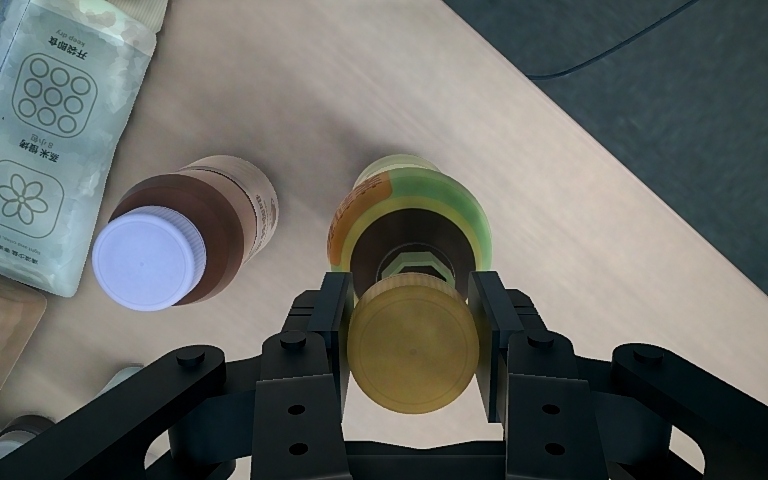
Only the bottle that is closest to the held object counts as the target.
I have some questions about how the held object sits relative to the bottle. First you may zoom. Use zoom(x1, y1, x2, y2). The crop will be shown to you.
zoom(300, 170, 540, 410)
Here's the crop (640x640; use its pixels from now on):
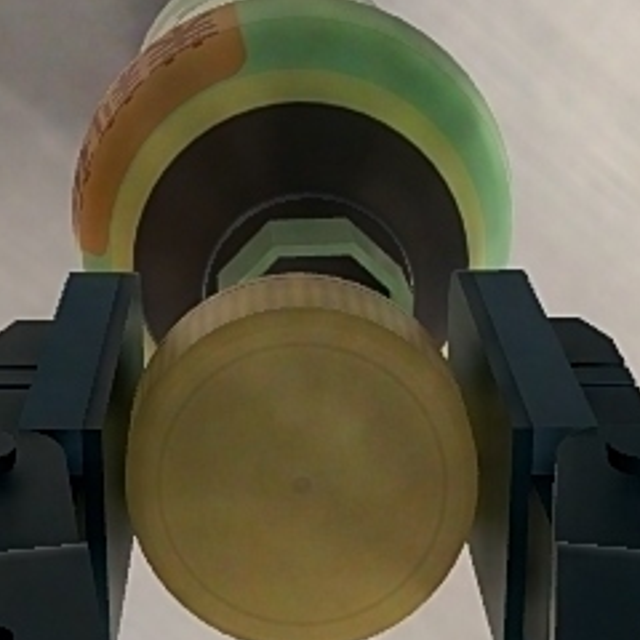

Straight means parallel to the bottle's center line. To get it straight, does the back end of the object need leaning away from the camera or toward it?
Away from the camera

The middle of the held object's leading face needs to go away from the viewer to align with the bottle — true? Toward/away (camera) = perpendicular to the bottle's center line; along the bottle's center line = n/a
yes

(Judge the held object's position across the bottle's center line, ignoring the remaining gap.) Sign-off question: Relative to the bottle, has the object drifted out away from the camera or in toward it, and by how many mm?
In toward the camera, 8 mm

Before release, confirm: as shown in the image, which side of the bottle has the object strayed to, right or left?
Left

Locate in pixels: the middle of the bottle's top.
(316, 337)

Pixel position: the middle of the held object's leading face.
(297, 436)

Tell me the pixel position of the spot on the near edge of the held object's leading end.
(268, 273)

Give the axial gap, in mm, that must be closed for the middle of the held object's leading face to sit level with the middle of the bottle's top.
51 mm

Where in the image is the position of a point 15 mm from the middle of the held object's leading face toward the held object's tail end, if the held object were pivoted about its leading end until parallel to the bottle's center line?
(306, 501)

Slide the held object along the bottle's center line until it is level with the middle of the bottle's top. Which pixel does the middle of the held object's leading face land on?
(275, 283)
